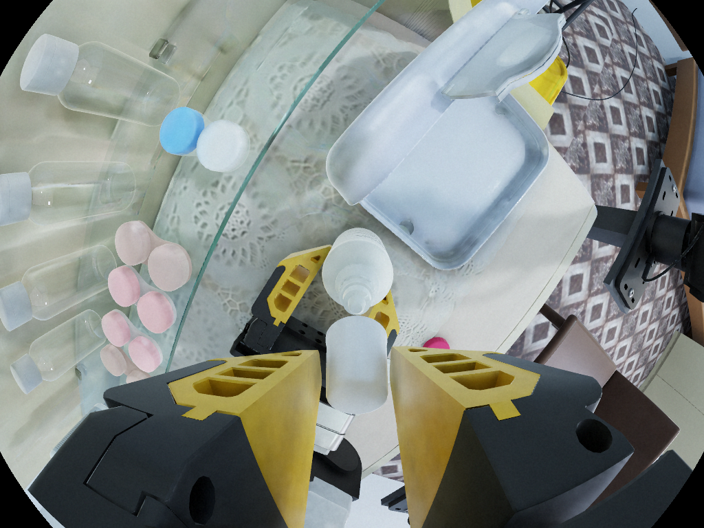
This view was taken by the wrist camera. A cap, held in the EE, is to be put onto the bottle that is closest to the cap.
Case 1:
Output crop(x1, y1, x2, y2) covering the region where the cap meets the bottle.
crop(300, 270, 420, 390)
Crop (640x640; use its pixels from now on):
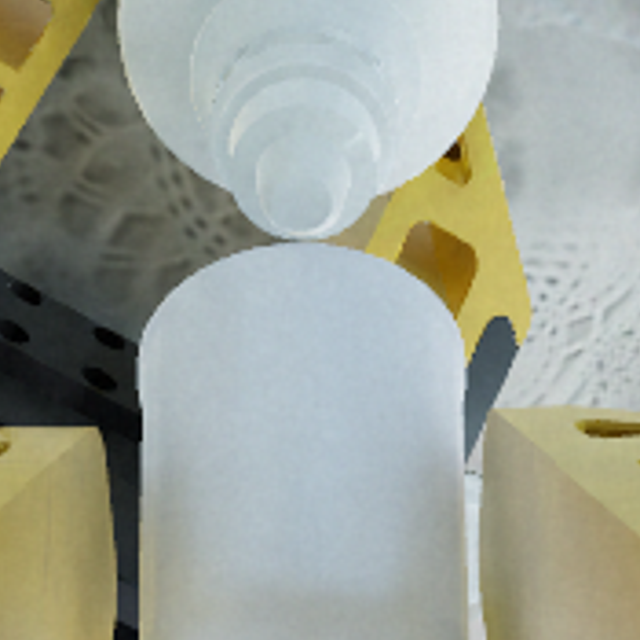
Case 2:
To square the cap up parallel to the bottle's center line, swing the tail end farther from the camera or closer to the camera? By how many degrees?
Closer, 11°
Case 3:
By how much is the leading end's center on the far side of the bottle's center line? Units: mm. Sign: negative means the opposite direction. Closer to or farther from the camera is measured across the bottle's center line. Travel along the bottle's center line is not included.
+7.5
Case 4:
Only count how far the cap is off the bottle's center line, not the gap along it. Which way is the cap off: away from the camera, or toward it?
away
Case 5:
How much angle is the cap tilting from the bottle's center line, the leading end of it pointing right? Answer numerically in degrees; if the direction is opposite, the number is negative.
-1
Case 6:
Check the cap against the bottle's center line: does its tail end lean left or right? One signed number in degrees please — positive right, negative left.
+1
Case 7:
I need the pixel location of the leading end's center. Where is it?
(301, 370)
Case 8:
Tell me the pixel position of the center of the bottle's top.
(302, 204)
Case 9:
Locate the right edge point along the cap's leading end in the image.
(464, 368)
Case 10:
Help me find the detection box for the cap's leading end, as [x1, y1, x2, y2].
[139, 239, 464, 483]
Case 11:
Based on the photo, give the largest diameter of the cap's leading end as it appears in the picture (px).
325 px
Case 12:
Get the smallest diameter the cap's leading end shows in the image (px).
244 px
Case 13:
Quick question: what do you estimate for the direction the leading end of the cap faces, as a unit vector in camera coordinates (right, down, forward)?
[0.01, -0.43, 0.90]
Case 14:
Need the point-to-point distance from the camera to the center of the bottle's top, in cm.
12.2 cm
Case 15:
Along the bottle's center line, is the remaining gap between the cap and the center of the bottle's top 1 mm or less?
No
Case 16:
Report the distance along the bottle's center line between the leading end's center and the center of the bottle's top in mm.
14.3 mm
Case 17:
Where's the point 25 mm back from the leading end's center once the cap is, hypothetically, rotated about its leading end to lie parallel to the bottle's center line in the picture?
(300, 574)
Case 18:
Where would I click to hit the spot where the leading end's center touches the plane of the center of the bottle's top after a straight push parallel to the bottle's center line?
(302, 285)
